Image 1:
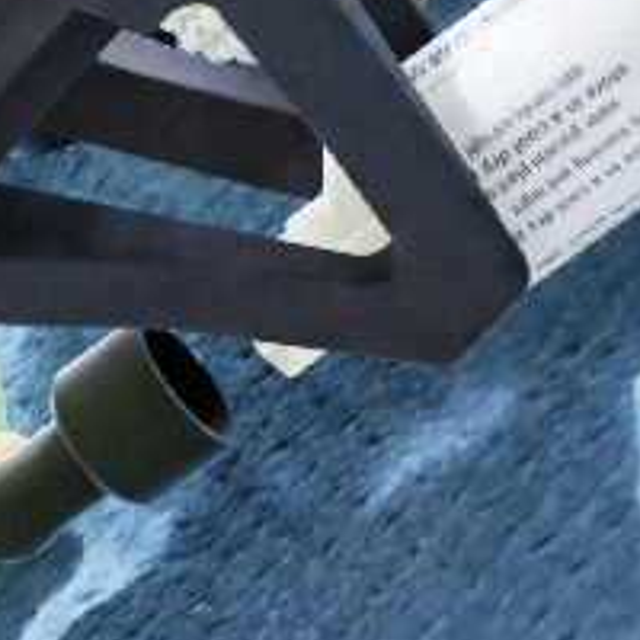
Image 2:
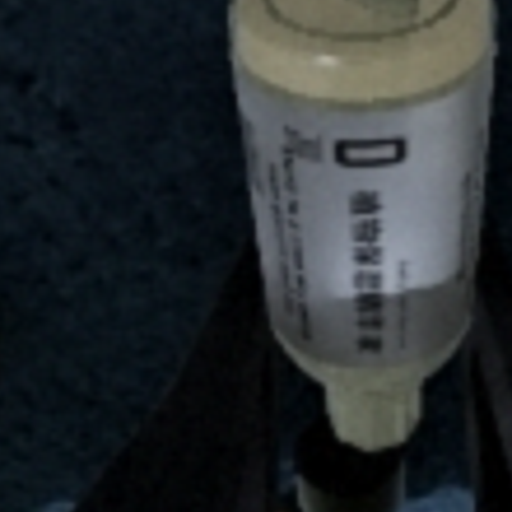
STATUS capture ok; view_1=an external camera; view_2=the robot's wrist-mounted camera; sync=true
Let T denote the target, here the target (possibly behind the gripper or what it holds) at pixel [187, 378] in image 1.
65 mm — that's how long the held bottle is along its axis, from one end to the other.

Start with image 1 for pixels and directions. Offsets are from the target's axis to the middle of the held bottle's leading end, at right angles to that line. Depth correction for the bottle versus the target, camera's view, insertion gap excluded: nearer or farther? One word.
farther
